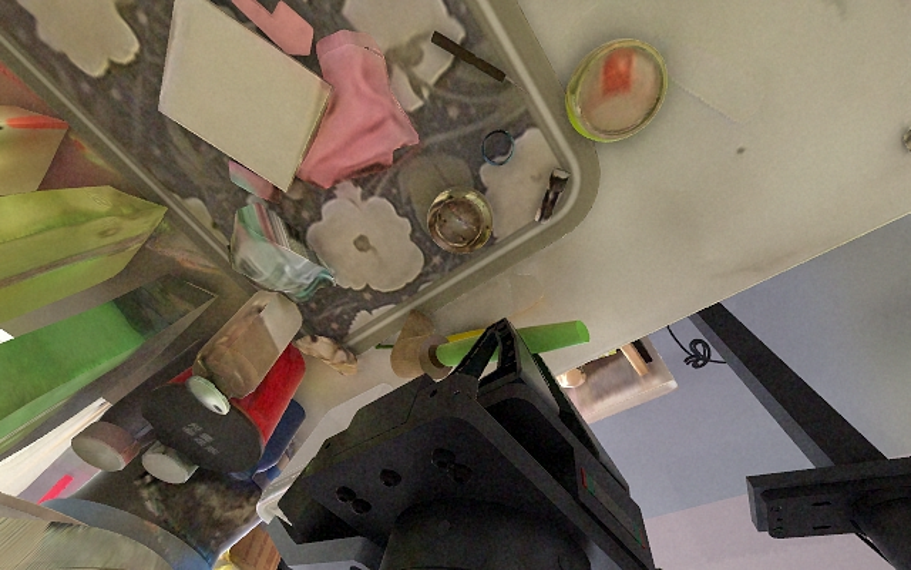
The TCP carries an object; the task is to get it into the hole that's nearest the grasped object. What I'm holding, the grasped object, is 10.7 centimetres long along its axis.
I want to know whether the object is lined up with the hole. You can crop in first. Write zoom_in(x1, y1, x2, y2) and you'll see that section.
zoom_in(380, 290, 530, 440)
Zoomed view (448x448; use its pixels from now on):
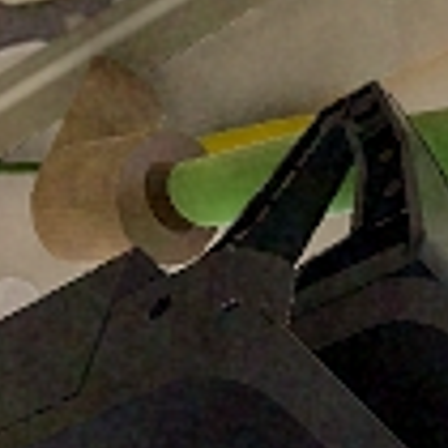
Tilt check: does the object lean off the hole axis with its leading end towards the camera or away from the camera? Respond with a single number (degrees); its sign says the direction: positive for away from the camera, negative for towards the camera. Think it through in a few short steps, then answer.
If it were straight, the object would be seen about 37° from end-on
It's seen about 35° from end-on
Its back end leans 37 - 35 = 2° towards the camera, so its leading end points away from the camera
=> 2
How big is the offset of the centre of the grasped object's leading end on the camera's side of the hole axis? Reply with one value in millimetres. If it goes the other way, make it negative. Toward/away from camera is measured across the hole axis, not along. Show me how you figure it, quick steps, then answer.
Leading end at [186, 196], hole at [171, 197]
Gap along the axis ≈ 5.0 mm
Pushed straight in, it lands at [173, 197]
Its miss has a component of 1.6 px away from the camera
Scale that way ≈ 3.56 px/mm
Offset = 1.6 / 3.56 = 0.4 mm
=> -0.4
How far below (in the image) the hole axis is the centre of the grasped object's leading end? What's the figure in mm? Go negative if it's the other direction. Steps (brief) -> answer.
Leading end at [186, 196], hole at [171, 197]
Gap along the axis ≈ 5.0 mm
Pushed straight in, it lands at [173, 197]
Its miss has a component of 0.2 px down in the image
Scale that way ≈ 4.51 px/mm
Offset = 0.2 / 4.51 = 0.0 mm
=> 0.0
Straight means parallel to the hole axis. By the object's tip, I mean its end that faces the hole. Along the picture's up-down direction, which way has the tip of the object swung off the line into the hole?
Downward
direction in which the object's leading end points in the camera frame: [-0.59, 0.26, 0.76]
